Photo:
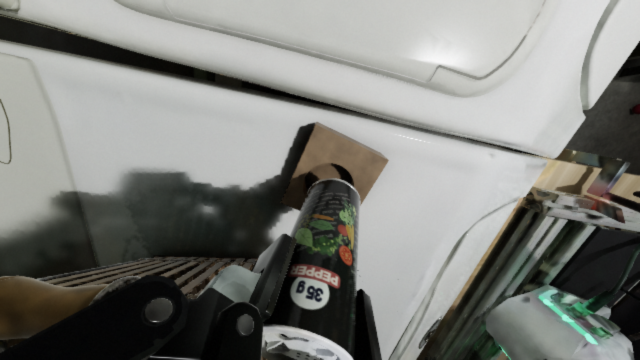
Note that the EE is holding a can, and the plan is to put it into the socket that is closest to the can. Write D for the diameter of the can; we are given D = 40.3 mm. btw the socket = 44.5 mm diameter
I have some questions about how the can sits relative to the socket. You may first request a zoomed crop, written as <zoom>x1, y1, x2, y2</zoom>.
<zoom>170, 30, 500, 360</zoom>
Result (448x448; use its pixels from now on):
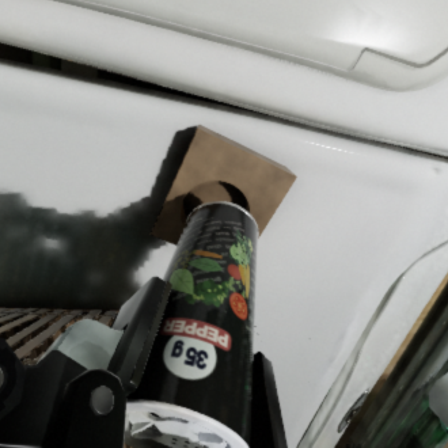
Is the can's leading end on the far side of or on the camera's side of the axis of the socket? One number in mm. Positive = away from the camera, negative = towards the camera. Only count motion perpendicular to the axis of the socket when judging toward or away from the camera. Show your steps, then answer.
Leading end at (221, 231), socket at (215, 214)
Gap along the axis ≈ 24.6 mm
Pushed straight in, it lands at (220, 213)
Its miss has a component of 0.0 px towards the camera
Scale that way ≈ 1.43 px/mm
Offset = 0.0 / 1.43 = 0.0 mm
Answer: 0.0
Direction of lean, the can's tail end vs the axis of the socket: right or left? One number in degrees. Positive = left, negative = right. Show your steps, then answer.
Leading end at (221, 231)
50 mm back along its center line: (204, 308)
If it were straight, that would be at (225, 292)
The difference has a component of 22.1 px left
At about 2.58 px/mm, that's 22.1 / 2.58 = 8.6 mm
Its tail end leans asin(8.6 / 50) = 10° that way, so its leading end points right
Answer: 10
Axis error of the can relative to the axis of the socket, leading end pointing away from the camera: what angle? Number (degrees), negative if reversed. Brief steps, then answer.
Leading end at (221, 231)
50 mm back along its center line: (204, 308)
If it were straight, that would be at (225, 292)
The difference has a component of 17.3 px away from the camera
At about 2.06 px/mm, that's 17.3 / 2.06 = 8.4 mm
Its tail end leans asin(8.4 / 50) = 10° that way, so its leading end points towards the camera
Answer: -10
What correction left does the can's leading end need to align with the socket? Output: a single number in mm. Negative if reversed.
3.4
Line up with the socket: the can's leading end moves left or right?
Left
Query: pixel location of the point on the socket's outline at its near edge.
(213, 180)
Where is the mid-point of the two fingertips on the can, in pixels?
(198, 329)
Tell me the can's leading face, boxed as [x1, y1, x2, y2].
[186, 200, 258, 259]
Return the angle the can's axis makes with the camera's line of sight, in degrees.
38
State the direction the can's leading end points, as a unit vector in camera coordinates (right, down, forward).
[0.19, -0.52, 0.83]
